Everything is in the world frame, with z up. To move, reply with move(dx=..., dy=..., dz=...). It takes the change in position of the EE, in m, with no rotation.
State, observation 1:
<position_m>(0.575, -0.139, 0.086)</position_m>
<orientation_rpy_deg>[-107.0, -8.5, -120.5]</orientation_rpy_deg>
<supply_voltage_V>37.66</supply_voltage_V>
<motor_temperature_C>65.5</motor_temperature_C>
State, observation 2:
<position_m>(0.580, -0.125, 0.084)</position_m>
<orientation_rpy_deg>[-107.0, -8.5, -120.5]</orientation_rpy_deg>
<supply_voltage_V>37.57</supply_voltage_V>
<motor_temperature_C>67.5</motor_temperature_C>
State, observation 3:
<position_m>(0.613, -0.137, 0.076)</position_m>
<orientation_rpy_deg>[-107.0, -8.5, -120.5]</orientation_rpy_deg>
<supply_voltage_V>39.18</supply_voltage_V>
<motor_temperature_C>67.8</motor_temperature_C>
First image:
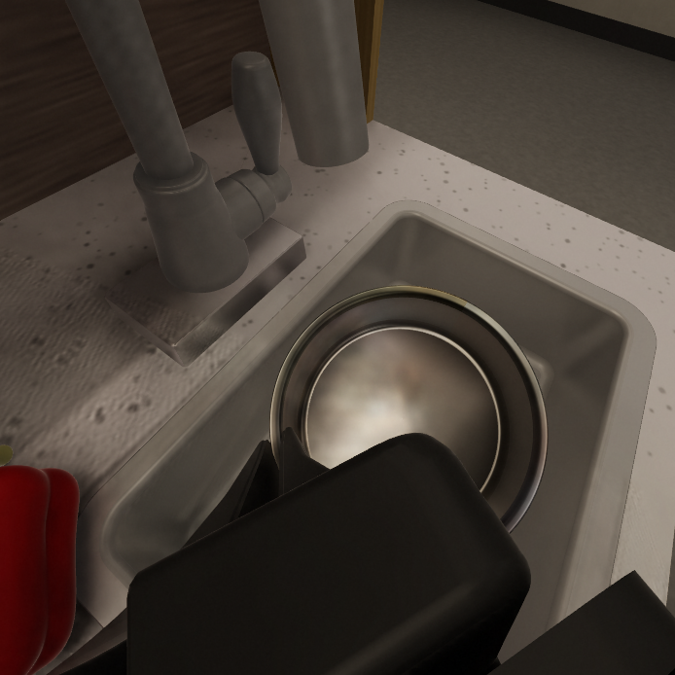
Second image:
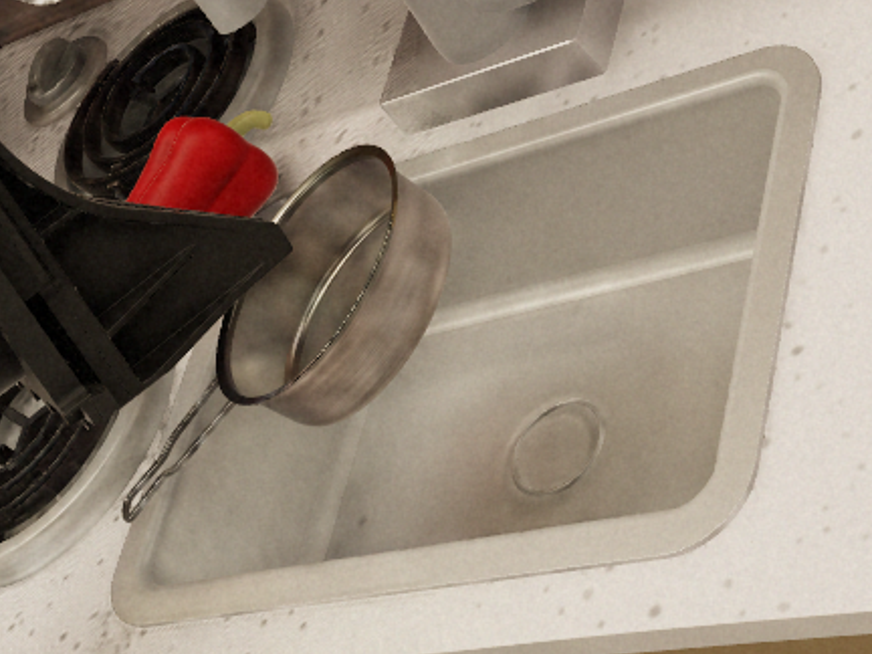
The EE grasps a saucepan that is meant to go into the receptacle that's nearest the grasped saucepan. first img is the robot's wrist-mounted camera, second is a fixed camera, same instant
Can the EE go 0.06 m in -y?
move(dx=0.000, dy=-0.060, dz=0.000)
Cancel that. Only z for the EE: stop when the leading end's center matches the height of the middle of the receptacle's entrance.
move(dx=0.000, dy=0.000, dz=-0.017)
